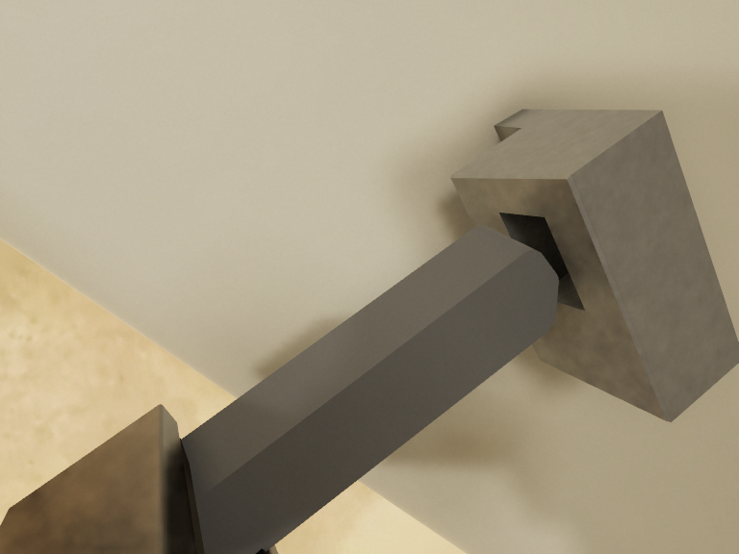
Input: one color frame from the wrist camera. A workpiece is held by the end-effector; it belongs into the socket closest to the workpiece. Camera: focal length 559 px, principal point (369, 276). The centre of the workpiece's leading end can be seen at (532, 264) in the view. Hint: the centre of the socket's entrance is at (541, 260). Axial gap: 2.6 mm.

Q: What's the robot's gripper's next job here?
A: Turn the workpiece 16° counterclockwise, as seen from its back end. Move the workpiece 1.8 mm away from the camera. Then guide it straight in.
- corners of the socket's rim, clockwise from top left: (498, 212), (544, 217), (585, 311), (538, 296)
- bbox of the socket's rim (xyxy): [498, 212, 585, 311]
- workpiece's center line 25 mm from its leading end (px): (416, 350)
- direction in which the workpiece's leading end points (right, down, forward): [0.80, -0.56, 0.22]
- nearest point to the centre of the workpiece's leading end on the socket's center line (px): (529, 268)
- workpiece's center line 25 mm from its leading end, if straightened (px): (416, 350)
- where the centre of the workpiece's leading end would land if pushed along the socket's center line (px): (543, 255)
